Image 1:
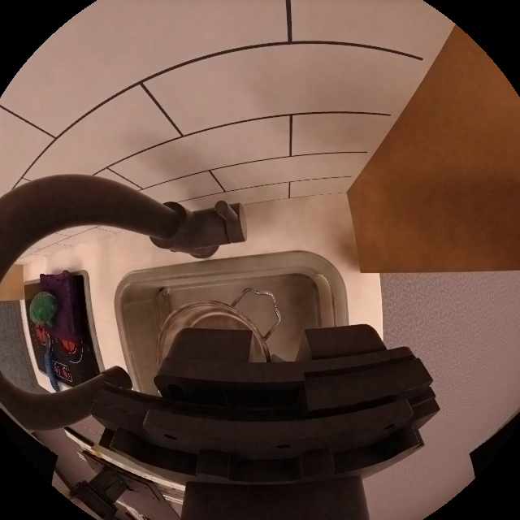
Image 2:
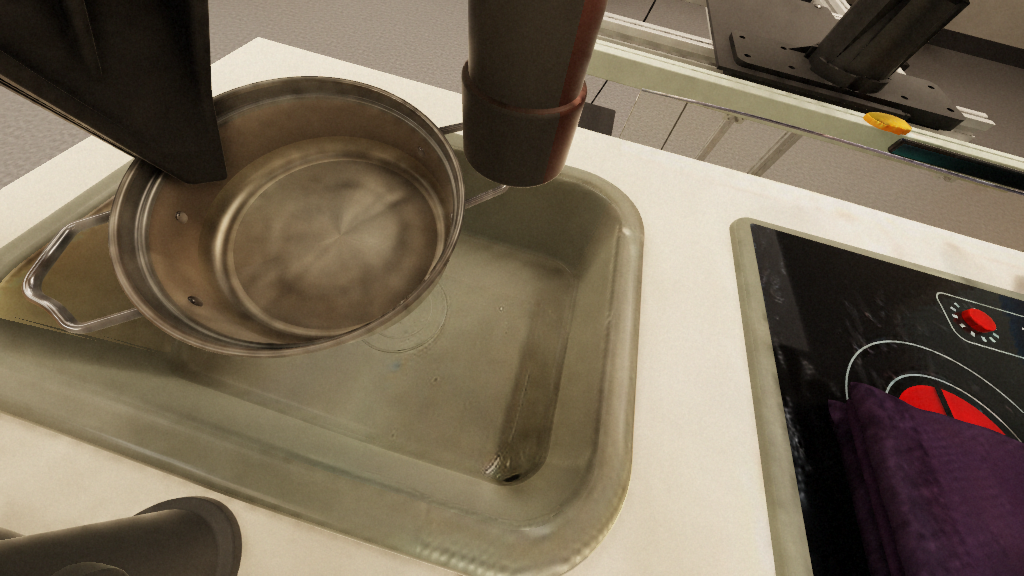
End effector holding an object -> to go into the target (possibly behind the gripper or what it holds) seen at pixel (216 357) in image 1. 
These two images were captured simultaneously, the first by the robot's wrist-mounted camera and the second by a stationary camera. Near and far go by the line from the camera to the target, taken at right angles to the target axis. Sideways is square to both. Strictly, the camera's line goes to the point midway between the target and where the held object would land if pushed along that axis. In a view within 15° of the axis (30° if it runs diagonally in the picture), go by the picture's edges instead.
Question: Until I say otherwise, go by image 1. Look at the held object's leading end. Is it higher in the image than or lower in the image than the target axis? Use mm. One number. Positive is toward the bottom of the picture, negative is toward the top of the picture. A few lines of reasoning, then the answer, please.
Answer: Leading end at (220, 356), target at (216, 357)
Gap along the axis ≈ 7.1 mm
Pushed straight in, it lands at (222, 354)
Its miss has a component of 4.5 px toward the top of the picture
Scale that way ≈ 0.97 px/mm
Offset = 4.5 / 0.97 = 4.6 mm
=> -4.6
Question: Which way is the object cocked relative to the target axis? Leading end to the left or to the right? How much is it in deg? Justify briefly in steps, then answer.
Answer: Leading end at (220, 356)
10 mm back along its center line: (216, 359)
If it were straight, that would be at (217, 361)
The difference has a component of 1.0 px to the left
At about 1.13 px/mm, that's 1.0 / 1.13 = 0.9 mm
Its back end leans asin(0.9 / 10) = 5° that way, so its leading end points to the right
=> 5 degrees right
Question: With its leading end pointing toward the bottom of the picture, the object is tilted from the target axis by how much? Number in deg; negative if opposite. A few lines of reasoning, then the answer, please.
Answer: Leading end at (220, 356)
10 mm back along its center line: (216, 359)
If it were straight, that would be at (217, 361)
The difference has a component of 1.6 px toward the top of the picture
At about 1.05 px/mm, that's 1.6 / 1.05 = 1.5 mm
Its back end leans asin(1.5 / 10) = 9° that way, so its leading end points toward the bottom of the picture
=> 9
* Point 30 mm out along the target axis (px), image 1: (205, 371)
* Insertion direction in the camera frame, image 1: [0.12, 0.06, 0.99]
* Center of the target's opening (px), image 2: (368, 245)
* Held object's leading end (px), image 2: (341, 237)
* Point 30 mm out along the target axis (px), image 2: (342, 193)
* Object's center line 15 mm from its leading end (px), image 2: (325, 217)
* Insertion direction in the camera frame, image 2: [-0.12, 0.48, 0.87]
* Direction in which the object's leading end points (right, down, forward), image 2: [-0.14, 0.32, 0.94]
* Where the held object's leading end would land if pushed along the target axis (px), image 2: (348, 247)
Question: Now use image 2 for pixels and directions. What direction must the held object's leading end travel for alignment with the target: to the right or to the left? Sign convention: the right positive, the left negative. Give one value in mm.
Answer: 7.5
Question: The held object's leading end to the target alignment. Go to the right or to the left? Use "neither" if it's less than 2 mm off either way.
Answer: Right
